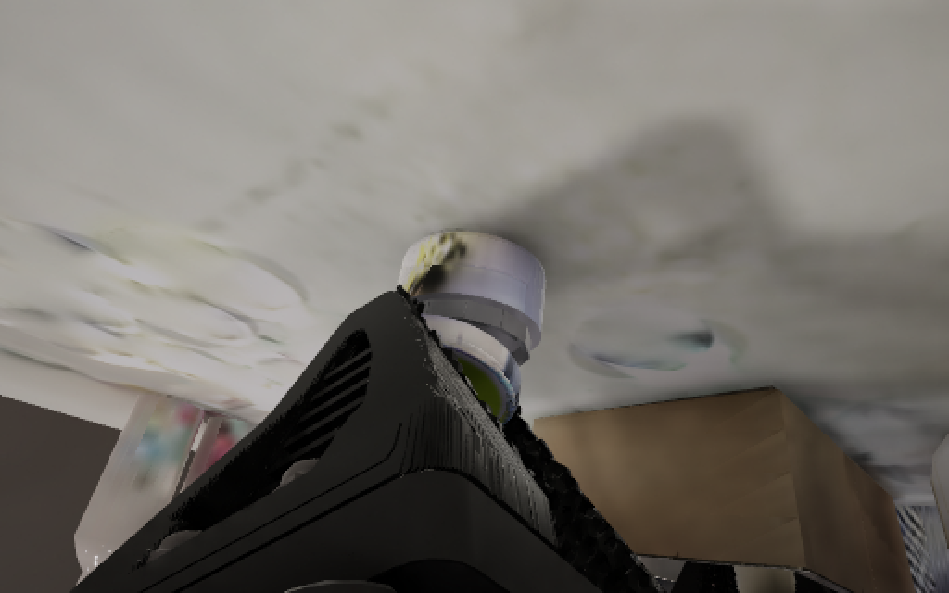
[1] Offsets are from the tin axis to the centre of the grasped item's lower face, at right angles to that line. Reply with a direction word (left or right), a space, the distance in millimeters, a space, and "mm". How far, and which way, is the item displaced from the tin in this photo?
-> left 6 mm

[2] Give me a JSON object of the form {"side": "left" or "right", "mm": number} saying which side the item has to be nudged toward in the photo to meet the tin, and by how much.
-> {"side": "right", "mm": 6}

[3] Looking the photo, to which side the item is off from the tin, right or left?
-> Left

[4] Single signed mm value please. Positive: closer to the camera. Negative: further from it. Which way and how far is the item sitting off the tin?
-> 4

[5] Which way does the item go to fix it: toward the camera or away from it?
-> Away from the camera, 4 mm.

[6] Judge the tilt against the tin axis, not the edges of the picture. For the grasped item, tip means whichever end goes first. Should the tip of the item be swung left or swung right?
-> It should be swung left.

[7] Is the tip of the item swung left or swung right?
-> It's swung right.

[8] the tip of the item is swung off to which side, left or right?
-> right

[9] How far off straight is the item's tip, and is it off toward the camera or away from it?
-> 17°, away from the camera

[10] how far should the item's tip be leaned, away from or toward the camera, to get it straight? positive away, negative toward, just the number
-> -17°
